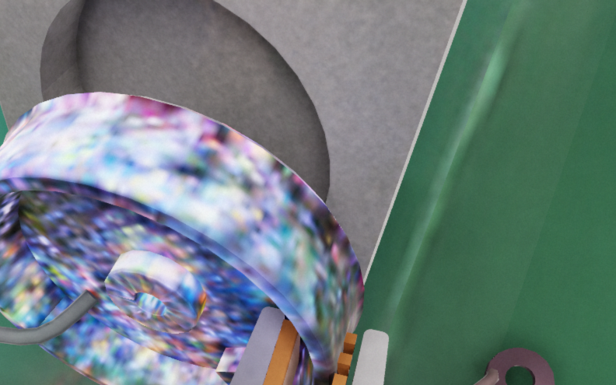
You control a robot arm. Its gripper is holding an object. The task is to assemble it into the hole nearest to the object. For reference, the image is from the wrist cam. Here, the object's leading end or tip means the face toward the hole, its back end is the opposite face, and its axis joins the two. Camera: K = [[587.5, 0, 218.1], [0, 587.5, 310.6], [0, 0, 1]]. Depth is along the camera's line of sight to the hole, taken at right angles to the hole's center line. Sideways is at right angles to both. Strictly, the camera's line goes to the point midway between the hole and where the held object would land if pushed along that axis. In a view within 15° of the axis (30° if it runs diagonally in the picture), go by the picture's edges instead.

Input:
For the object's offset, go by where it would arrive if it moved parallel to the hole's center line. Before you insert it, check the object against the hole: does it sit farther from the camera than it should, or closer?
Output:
Closer
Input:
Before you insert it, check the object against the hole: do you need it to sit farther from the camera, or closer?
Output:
Farther
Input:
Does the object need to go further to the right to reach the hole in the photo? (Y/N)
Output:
N
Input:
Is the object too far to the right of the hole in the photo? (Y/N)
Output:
Y
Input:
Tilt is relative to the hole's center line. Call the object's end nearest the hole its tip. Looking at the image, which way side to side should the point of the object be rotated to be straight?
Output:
Right
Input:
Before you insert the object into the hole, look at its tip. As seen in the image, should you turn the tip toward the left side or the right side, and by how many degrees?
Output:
The right side, 5 degrees
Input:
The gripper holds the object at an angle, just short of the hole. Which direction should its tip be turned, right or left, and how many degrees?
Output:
Right, 5 degrees
